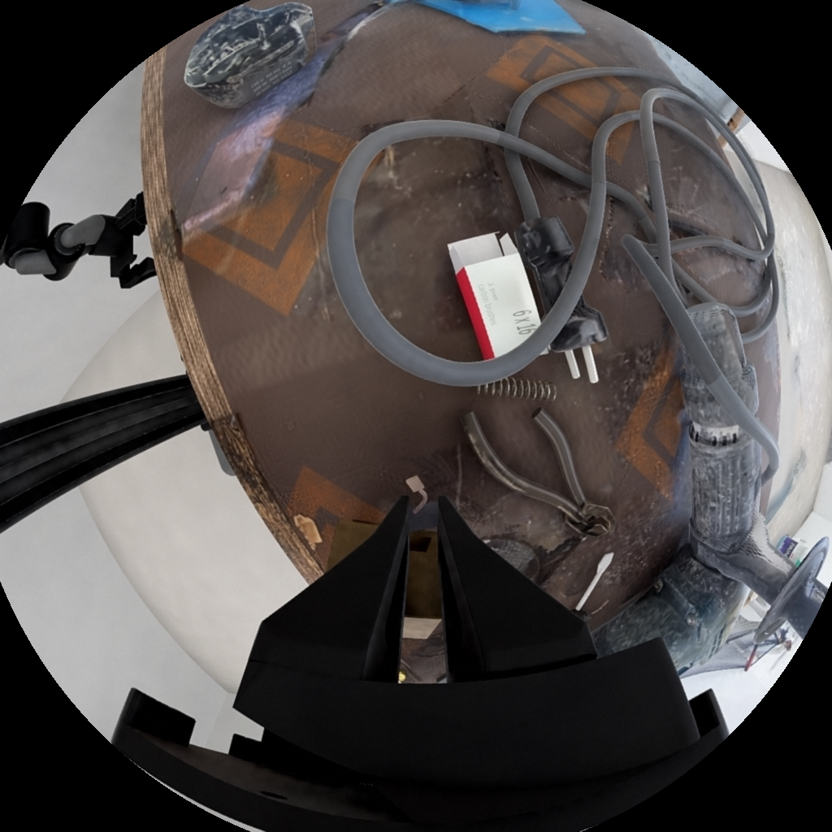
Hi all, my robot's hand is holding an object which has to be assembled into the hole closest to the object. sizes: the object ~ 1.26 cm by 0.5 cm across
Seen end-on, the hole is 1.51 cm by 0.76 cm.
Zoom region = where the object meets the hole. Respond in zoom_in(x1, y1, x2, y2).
zoom_in(360, 470, 470, 580)
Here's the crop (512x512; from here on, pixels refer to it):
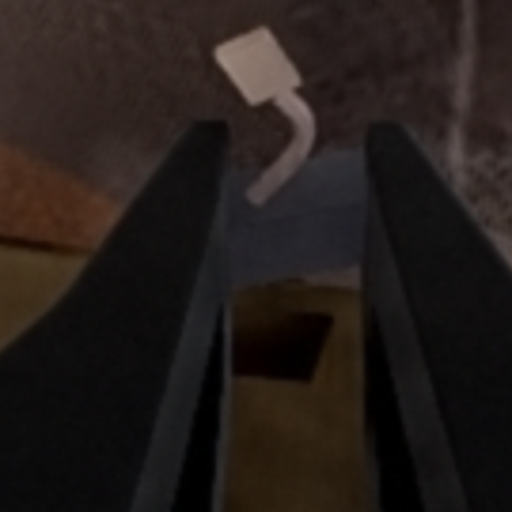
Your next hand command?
Tilt the object's tail end 9 deg right and 5 deg away from the camera, pivoting on its leading end. Twist it 14 deg clockwise, as seen from its tail end. Shift the object 1.8 mm left. Then slide it straight in.
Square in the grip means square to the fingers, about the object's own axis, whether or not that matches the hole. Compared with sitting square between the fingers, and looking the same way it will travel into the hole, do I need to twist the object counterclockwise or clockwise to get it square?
clockwise
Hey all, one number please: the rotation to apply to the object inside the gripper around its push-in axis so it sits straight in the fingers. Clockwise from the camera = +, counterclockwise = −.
12°
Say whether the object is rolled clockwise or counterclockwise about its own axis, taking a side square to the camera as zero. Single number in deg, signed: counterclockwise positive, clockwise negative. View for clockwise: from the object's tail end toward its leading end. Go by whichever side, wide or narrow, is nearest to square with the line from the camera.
10
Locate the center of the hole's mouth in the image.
(250, 341)
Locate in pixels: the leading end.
(296, 253)
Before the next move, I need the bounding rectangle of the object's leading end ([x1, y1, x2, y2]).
[217, 214, 377, 292]
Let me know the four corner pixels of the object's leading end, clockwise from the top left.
(217, 242), (362, 214), (377, 263), (227, 292)
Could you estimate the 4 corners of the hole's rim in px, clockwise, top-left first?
(170, 297), (334, 315), (333, 384), (163, 367)
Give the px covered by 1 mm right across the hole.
11.1
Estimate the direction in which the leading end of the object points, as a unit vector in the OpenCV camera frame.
[0.04, 0.78, 0.63]
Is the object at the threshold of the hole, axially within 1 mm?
no
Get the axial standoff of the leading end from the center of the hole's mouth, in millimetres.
15.2 mm
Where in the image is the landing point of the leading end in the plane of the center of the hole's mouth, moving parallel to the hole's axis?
(270, 343)
